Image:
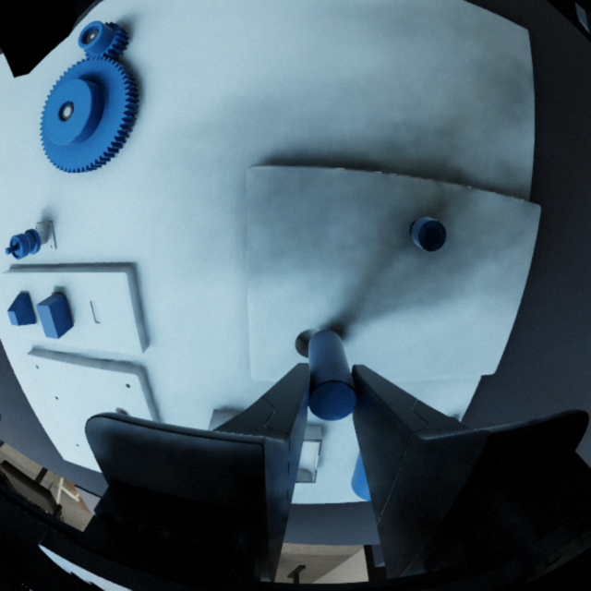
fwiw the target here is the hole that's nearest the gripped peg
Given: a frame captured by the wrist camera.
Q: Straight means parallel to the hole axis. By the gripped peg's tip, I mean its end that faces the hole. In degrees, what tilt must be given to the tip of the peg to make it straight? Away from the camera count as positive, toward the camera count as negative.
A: -10°
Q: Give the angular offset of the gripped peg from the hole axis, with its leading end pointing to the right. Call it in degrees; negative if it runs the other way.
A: +1
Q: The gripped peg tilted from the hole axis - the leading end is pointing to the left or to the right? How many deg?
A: Right, 1°
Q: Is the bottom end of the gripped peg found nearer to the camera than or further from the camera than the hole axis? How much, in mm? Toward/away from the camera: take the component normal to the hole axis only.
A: Nearer, 0.6 mm
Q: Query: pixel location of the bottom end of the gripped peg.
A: (325,345)
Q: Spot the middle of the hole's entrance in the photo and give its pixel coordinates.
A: (312,344)
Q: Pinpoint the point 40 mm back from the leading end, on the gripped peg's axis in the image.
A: (331,388)
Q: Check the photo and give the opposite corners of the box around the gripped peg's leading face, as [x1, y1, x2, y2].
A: [308, 329, 342, 360]
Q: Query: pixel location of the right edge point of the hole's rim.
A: (329,341)
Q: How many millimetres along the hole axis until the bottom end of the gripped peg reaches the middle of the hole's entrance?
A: 3.5 mm
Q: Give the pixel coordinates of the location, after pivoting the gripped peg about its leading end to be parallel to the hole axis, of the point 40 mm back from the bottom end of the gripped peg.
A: (335,403)
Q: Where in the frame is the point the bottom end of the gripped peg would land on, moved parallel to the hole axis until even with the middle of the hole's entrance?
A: (324,341)
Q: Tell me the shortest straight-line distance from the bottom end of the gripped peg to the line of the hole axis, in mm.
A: 6.1 mm
